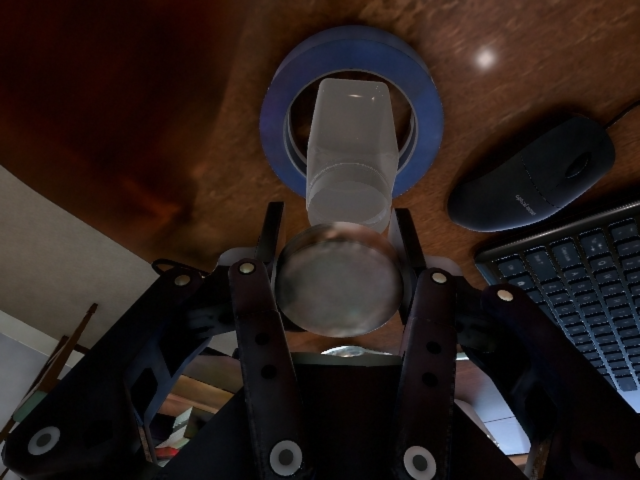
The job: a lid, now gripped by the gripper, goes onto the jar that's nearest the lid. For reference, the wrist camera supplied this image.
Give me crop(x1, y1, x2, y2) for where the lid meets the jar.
crop(170, 100, 420, 350)
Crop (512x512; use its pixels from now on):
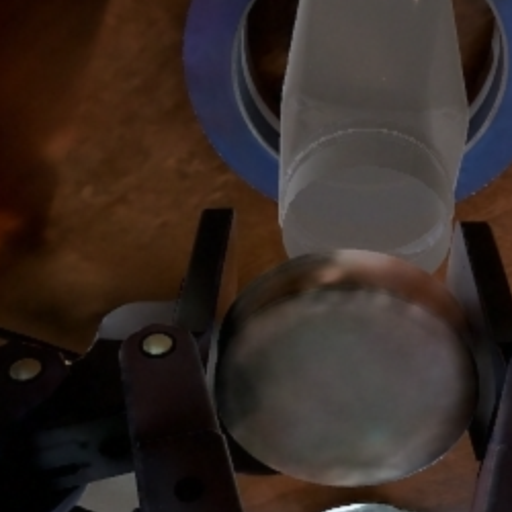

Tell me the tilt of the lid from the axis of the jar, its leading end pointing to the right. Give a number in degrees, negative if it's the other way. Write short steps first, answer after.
Leading end at [345, 357]
10 mm back along its center line: [344, 395]
If it were straight, that would be at [343, 402]
The difference has a component of 1.0 px to the right
At about 6.0 px/mm, that's 1.0 / 6.0 = 0.2 mm
Its back end leans asin(0.2 / 10) = 1° that way, so its leading end points to the left
Answer: -1

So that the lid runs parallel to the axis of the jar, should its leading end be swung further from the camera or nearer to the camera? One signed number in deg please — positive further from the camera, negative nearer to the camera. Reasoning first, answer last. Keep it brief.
If it were straight, the lid would be seen about 49° from end-on
It's seen about 39° from end-on
Its back end leans 49 - 39 = 10° nearer to the camera, so its leading end points further from the camera
Answer: -10

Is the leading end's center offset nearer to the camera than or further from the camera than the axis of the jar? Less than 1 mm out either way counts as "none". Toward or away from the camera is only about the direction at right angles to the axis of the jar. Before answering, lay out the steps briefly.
Leading end at [345, 357], jar at [366, 237]
Gap along the axis ≈ 36.6 mm
Pushed straight on, it lands at [351, 227]
Its miss has a component of 9.7 px nearer to the camera
Scale that way ≈ 3.64 px/mm
Offset = 9.7 / 3.64 = 2.7 mm
Answer: Nearer

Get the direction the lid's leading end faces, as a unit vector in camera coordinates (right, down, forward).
[0.06, -0.56, 0.83]

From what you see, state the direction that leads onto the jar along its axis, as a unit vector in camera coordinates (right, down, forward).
[0.07, -0.69, 0.72]
